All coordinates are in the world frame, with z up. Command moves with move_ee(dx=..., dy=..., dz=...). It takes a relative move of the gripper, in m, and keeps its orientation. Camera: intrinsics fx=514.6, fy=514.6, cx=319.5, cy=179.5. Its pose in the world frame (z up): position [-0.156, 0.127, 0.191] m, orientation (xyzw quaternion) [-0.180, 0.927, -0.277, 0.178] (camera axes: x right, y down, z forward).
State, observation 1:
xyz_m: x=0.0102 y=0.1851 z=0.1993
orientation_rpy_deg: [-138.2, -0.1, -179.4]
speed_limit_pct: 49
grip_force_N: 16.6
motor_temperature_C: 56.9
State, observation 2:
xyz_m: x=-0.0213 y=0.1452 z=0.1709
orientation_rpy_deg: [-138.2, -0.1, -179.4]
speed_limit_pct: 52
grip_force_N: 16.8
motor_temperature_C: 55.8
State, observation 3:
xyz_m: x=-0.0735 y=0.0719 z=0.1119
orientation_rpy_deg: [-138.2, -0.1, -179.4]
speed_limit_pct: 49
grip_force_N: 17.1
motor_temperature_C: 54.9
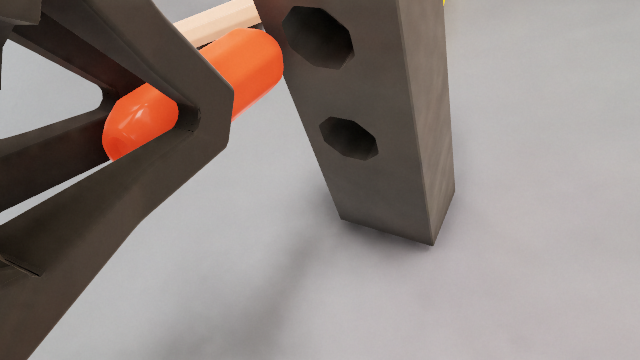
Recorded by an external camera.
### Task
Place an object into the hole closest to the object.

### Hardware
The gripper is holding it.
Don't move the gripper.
move_ee(dx=0.0000, dy=0.0000, dz=0.0000)
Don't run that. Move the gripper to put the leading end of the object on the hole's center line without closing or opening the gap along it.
move_ee(dx=-0.0134, dy=0.0000, dz=0.0006)
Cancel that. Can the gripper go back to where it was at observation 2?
move_ee(dx=0.0522, dy=0.0733, dz=0.0590)
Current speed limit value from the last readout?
49%
